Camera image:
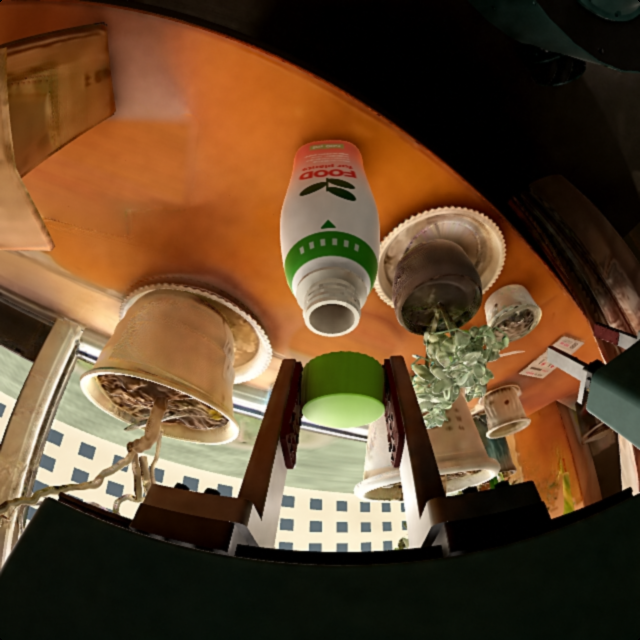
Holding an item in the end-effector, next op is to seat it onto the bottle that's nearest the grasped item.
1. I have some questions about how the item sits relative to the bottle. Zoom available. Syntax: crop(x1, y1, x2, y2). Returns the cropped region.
crop(250, 240, 470, 460)
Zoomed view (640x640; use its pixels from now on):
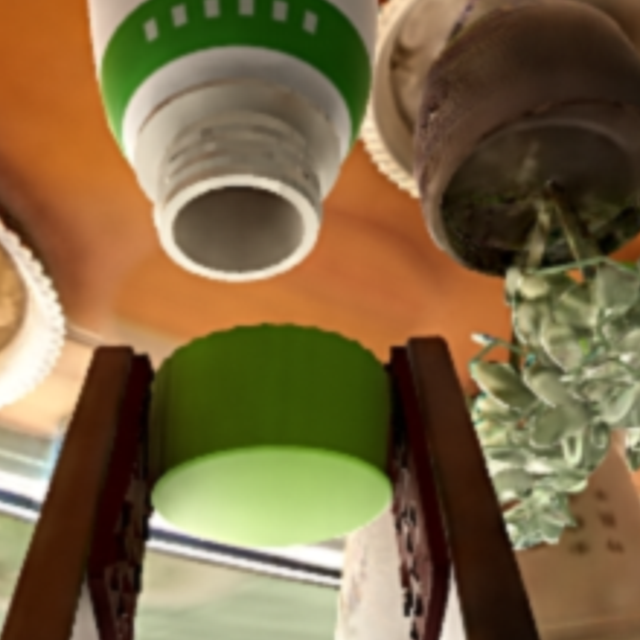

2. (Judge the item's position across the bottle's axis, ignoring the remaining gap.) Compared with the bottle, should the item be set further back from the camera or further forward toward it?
Further back

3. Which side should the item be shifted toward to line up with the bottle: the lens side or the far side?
the far side

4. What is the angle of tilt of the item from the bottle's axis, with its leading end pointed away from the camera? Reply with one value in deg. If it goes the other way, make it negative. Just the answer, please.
1

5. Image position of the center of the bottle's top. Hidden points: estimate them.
(238, 231)

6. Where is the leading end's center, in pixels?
(269, 393)

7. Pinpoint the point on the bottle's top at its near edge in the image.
(235, 174)

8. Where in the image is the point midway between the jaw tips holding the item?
(271, 397)

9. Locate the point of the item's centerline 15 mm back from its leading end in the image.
(271, 495)

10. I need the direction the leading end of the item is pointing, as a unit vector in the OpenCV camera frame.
[0.02, -0.74, 0.67]

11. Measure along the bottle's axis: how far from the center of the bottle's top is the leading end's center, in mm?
29.9 mm

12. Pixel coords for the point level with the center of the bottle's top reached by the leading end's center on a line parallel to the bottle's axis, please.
(263, 223)

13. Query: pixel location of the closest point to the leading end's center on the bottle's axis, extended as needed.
(240, 400)
